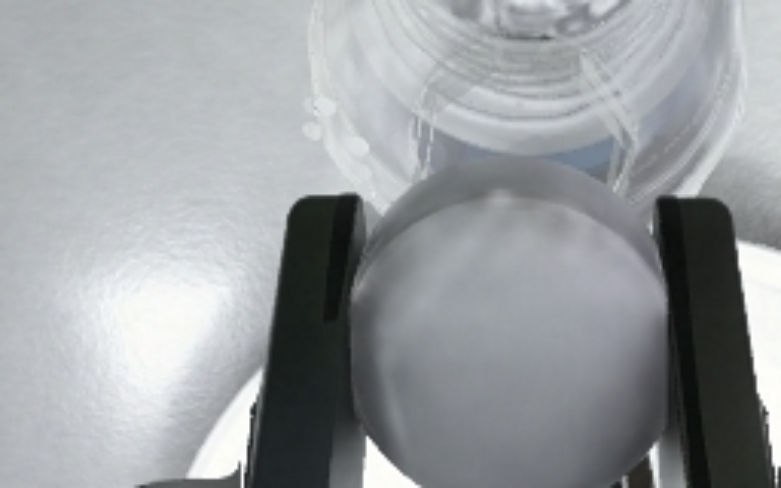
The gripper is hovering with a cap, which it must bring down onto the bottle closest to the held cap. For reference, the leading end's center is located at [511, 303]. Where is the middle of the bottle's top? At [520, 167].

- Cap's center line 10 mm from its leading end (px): [510, 350]
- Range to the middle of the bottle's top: 15.8 cm
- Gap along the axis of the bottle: 18.7 mm
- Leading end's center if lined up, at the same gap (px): [517, 234]
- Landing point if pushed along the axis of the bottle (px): [515, 228]
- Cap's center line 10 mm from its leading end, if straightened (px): [509, 352]
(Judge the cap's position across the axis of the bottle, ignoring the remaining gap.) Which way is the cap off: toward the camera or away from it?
Away from the camera, 6.8 mm.
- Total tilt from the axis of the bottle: 1 degree
